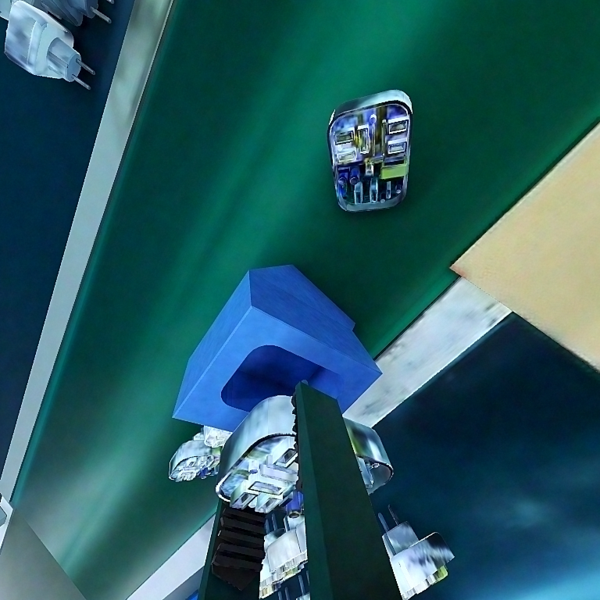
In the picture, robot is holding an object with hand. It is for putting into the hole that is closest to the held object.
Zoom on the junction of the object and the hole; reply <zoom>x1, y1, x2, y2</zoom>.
<zoom>170, 310, 390, 530</zoom>
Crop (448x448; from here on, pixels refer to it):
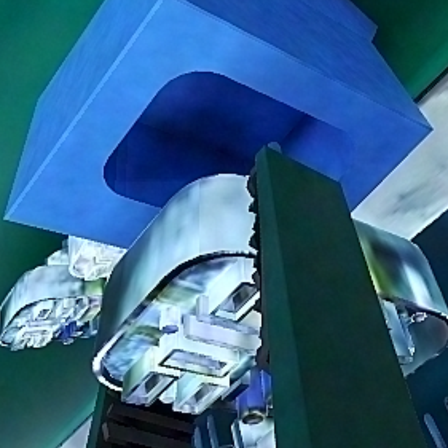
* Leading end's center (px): (257, 161)
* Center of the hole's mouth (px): (238, 163)
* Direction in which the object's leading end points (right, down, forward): [-0.12, -0.46, 0.88]
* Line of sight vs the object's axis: 49 degrees
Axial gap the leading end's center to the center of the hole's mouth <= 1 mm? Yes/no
Yes
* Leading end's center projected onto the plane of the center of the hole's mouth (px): (256, 159)
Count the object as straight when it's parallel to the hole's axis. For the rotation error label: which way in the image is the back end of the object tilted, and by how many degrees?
Left, 5°
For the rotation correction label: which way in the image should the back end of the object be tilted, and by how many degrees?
Right, 5°
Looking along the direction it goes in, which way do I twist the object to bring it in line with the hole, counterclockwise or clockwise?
Twist it 2° clockwise.
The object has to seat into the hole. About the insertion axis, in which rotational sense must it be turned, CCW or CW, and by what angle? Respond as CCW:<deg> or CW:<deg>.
CW:2
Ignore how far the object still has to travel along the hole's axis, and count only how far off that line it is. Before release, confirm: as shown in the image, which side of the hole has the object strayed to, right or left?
Right
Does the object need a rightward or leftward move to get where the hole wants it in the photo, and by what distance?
Leftward, 7 mm
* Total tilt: 5 degrees
